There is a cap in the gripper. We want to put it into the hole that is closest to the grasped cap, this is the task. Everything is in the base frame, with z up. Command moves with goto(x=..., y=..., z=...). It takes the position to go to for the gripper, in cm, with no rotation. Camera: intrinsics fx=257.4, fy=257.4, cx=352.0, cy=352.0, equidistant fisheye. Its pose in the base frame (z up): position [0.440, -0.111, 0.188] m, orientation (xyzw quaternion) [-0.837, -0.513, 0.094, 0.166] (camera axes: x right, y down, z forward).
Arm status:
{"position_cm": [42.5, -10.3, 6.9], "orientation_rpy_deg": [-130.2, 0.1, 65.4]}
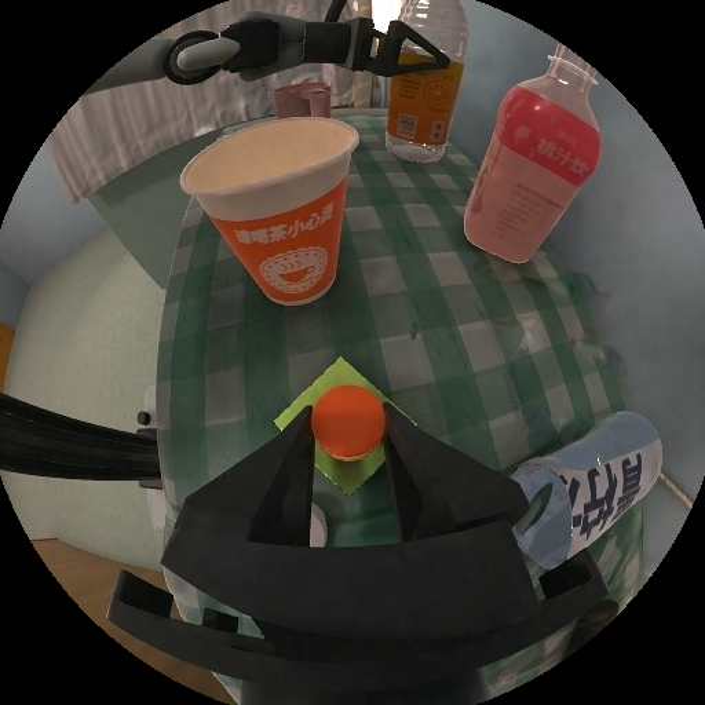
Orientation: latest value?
[-130.2, 0.1, 65.4]

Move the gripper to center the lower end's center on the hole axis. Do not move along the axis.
goto(x=42.5, y=-10.3, z=6.9)

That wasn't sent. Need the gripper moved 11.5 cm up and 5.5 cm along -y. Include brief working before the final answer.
Now at [42.5, -10.3, 6.9]
Move by [0.0, -5.5, 11.5]
x: 42.5 + 0.0 = 42.5
y: -10.3 - 5.5 = -15.8
z: 6.9 + 11.5 = 18.4
=> goto(x=42.5, y=-15.8, z=18.4)
